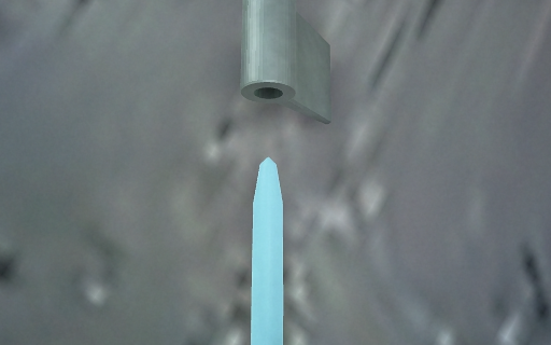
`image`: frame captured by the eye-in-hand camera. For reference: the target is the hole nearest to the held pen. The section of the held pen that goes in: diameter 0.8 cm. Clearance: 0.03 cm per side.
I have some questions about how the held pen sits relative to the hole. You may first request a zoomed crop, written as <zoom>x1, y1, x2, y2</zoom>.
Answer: <zoom>140, 50, 410, 320</zoom>
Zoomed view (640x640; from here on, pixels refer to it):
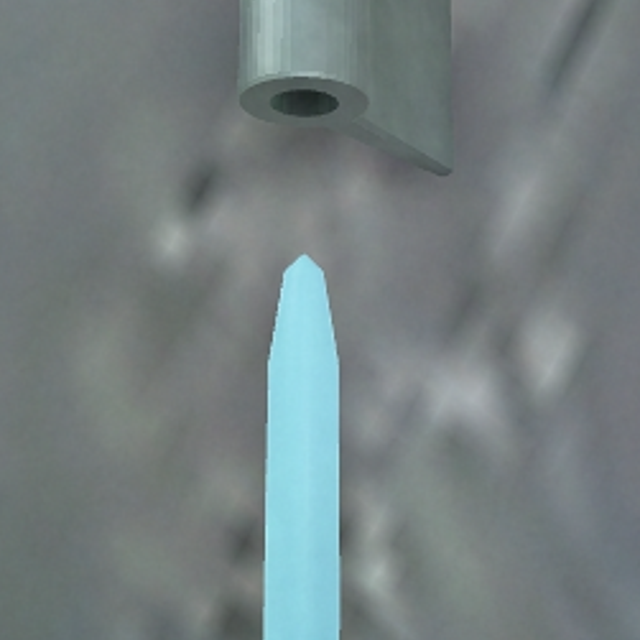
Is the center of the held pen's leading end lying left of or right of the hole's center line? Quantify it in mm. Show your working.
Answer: Leading end at [304, 253], hole at [304, 103]
Gap along the axis ≈ 19.8 mm
Pushed straight in, it lands at [306, 92]
Its miss has a component of 1.9 px right
Scale that way ≈ 8.13 px/mm
Offset = 1.9 / 8.13 = 0.2 mm
Answer: 0.2 mm right
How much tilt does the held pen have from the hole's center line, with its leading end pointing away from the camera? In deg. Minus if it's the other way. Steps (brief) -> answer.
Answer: If it were straight, the held pen would be seen about 78° from end-on
It's seen about 83° from end-on
Its rear end leans 83 - 78 = 5° farther from the camera, so its leading end points closer to the camera
Answer: -5
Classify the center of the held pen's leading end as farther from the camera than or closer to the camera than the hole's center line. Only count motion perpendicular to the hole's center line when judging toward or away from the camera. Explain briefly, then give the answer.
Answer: Leading end at [304, 253], hole at [304, 103]
Gap along the axis ≈ 19.8 mm
Pushed straight in, it lands at [306, 92]
Its miss has a component of 11.6 px closer to the camera
Scale that way ≈ 3.19 px/mm
Offset = 11.6 / 3.19 = 3.6 mm
Answer: Closer
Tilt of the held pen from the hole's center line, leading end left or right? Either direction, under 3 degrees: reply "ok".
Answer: ok
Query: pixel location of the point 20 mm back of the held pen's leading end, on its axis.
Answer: [302, 425]
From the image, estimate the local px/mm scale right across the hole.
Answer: 8.0
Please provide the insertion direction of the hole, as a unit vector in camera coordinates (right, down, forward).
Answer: [0.01, -0.99, 0.16]
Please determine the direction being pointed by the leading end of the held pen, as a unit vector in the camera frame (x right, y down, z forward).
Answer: [0.01, -1.00, 0.07]
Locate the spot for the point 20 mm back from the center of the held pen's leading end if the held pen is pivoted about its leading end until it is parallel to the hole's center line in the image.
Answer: [301, 426]
